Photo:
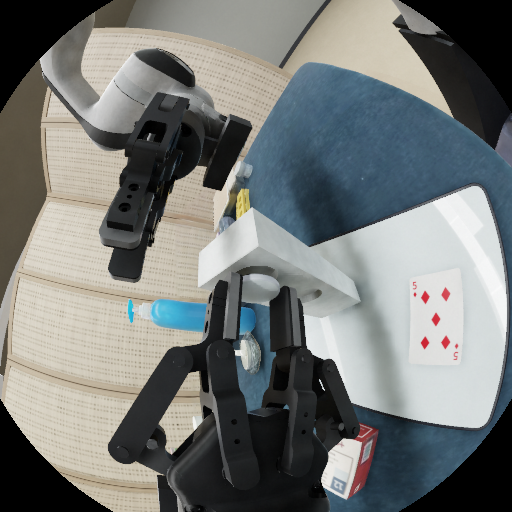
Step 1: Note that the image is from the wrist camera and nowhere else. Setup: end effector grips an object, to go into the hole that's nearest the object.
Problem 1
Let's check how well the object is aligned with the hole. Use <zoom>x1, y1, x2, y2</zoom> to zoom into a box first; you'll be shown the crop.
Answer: <zoom>210, 240, 310, 340</zoom>
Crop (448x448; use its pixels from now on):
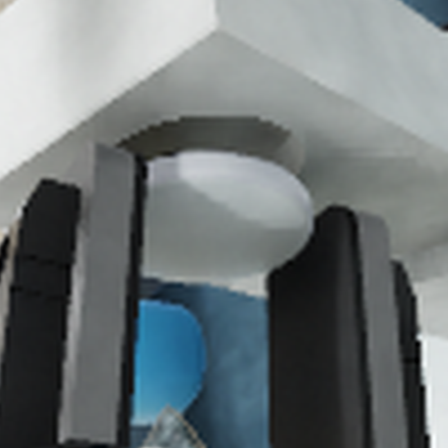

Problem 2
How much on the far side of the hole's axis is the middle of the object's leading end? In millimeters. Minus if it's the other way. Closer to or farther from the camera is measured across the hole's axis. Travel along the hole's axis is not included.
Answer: -1.6

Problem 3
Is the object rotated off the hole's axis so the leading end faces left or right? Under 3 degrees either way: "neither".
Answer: Right

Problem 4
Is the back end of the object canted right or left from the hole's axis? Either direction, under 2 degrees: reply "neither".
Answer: Left

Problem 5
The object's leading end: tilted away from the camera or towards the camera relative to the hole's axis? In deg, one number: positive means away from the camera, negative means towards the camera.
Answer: +5

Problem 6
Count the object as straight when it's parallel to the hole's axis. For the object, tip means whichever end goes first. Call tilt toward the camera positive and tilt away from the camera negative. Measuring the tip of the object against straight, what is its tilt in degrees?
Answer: -5°
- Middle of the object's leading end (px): (202, 187)
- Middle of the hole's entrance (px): (199, 172)
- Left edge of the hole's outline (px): (94, 186)
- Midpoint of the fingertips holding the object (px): (212, 251)
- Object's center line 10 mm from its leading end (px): (204, 249)
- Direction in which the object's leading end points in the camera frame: [-0.03, -0.77, 0.64]
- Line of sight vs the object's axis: 58 degrees
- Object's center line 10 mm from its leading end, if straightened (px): (211, 252)
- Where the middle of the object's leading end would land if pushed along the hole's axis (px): (199, 166)
